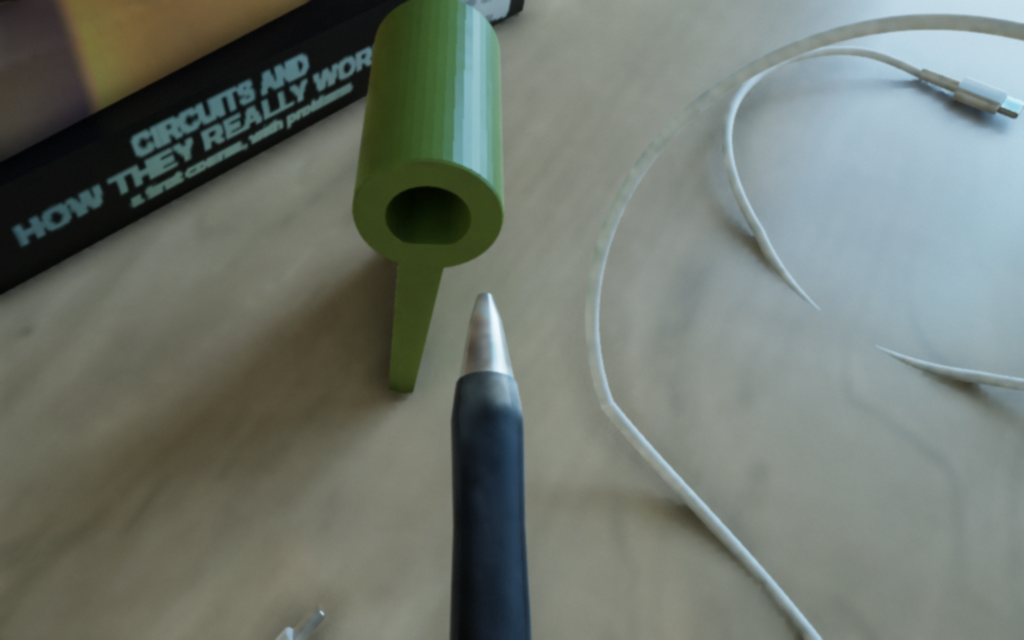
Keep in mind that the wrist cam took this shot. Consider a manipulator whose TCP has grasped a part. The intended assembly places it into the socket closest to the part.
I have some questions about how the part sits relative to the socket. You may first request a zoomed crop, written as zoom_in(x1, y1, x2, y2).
zoom_in(100, 50, 690, 640)
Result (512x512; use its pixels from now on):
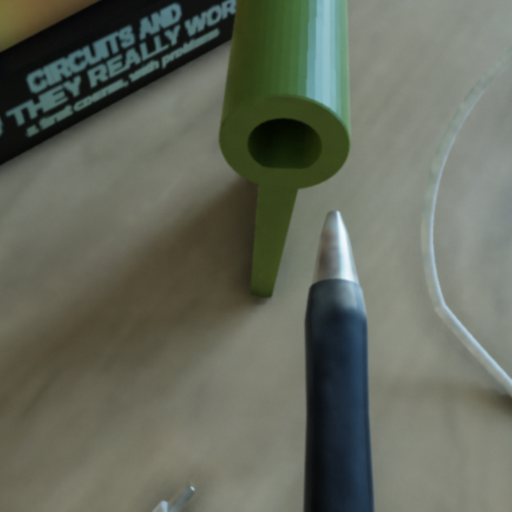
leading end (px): (334, 214)
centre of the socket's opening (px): (284, 146)
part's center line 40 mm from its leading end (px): (333, 426)
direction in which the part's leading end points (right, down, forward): [-0.01, -0.85, 0.53]
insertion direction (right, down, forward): [-0.02, -0.78, 0.63]
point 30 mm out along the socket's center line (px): (278, 260)
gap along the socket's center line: 24 mm
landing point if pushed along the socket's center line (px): (333, 126)
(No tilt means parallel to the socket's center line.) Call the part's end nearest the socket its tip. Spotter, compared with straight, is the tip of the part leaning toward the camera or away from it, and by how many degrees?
Toward the camera, 6.7°
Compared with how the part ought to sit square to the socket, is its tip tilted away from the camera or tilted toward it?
Toward it
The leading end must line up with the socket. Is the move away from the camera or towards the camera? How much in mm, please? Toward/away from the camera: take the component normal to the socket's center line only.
away, 6 mm
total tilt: 6.7 degrees
